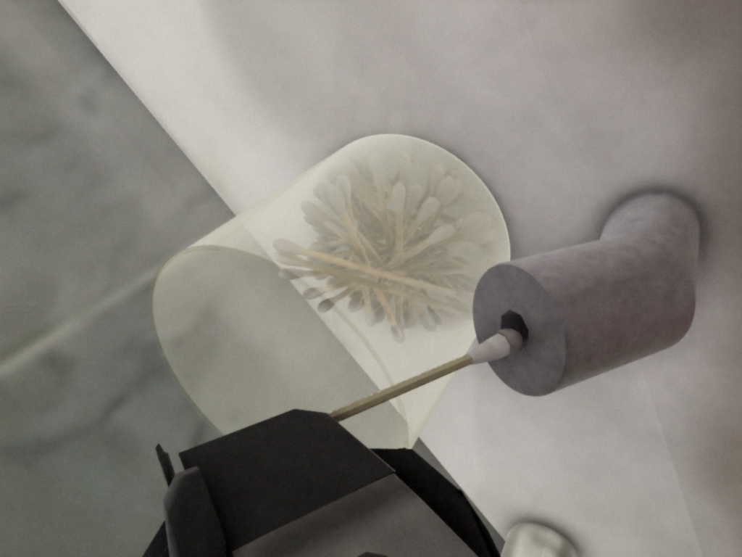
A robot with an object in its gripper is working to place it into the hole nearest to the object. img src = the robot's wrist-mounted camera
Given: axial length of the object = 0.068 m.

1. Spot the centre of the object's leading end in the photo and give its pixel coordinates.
(518, 337)
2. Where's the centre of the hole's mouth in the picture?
(514, 330)
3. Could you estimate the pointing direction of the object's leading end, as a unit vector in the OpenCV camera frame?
[0.85, -0.26, 0.45]
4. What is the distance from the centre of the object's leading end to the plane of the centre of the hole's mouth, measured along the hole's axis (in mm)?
0.9
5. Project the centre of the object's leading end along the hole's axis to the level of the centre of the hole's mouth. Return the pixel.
(522, 336)
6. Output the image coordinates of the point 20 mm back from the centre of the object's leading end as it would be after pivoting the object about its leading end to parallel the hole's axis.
(435, 363)
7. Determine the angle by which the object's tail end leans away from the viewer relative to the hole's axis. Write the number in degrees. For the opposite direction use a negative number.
-1
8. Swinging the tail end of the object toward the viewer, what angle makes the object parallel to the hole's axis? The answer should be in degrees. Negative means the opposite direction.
-1
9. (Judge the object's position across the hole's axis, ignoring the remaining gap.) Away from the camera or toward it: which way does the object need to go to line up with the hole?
away
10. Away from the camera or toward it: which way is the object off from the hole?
toward
